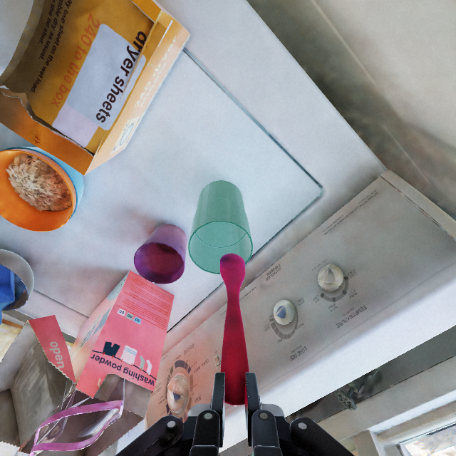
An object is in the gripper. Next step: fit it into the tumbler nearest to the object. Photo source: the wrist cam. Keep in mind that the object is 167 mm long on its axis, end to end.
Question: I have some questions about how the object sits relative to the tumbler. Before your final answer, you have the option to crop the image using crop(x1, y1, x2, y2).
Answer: crop(160, 200, 310, 350)
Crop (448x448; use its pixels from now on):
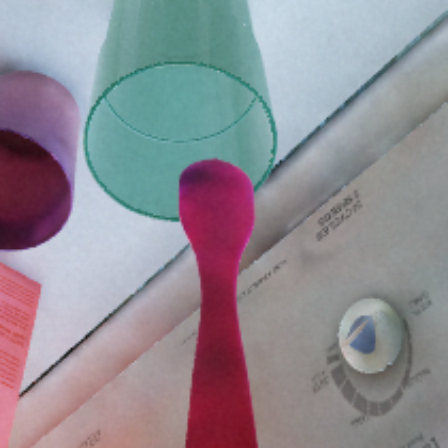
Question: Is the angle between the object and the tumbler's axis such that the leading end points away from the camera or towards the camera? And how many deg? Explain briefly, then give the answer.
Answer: Leading end at (215, 161)
50 mm back along its center line: (218, 245)
If it were straight, that would be at (220, 249)
The difference has a component of 3.7 px towards the camera
At about 2.28 px/mm, that's 3.7 / 2.28 = 1.6 mm
Its rear end leans asin(1.6 / 50) = 2° that way, so its leading end points away from the camera
Final answer: 2 degrees away
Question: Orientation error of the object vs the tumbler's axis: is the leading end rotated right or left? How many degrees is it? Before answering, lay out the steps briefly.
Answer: Leading end at (215, 161)
50 mm back along its center line: (218, 245)
If it were straight, that would be at (220, 249)
The difference has a component of 2.1 px left
At about 2.99 px/mm, that's 2.1 / 2.99 = 0.7 mm
Its rear end leans asin(0.7 / 50) = 1° that way, so its leading end points right
Final answer: 1 degree right
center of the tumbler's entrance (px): (180, 146)
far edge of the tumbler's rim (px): (182, 218)
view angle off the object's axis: 34 degrees
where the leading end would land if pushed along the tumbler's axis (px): (214, 145)
